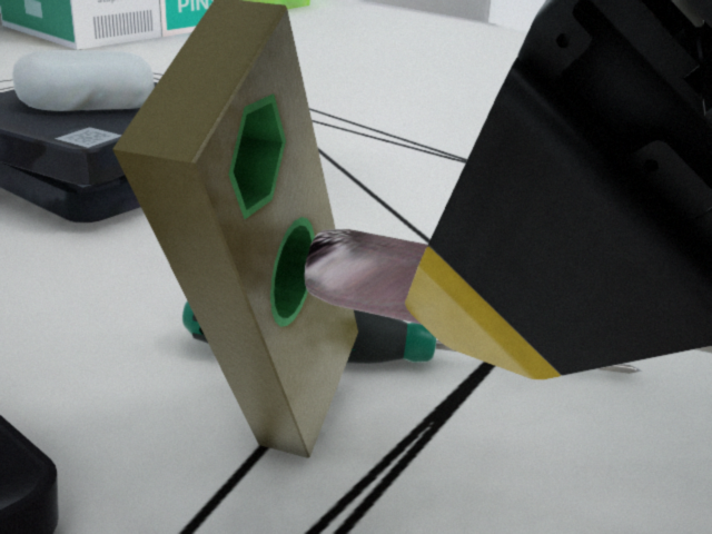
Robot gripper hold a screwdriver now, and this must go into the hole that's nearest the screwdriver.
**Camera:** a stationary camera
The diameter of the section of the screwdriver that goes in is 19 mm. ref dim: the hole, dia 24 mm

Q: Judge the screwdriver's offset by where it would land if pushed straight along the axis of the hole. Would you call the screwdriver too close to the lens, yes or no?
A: Yes

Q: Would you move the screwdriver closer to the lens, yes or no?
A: No

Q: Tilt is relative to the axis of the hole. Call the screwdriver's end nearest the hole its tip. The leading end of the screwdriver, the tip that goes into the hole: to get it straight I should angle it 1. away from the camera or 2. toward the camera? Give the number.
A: 1

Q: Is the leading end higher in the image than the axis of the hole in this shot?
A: yes

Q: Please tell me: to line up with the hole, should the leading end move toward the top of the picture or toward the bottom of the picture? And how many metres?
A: down, 0.0036 m
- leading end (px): [311, 260]
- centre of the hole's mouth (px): [294, 272]
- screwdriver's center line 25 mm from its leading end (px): [408, 280]
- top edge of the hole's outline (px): [303, 225]
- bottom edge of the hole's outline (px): [284, 318]
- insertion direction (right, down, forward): [-0.94, -0.19, 0.28]
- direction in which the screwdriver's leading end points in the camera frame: [-0.95, -0.19, 0.25]
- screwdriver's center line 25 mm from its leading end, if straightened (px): [407, 280]
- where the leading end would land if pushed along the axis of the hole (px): [291, 257]
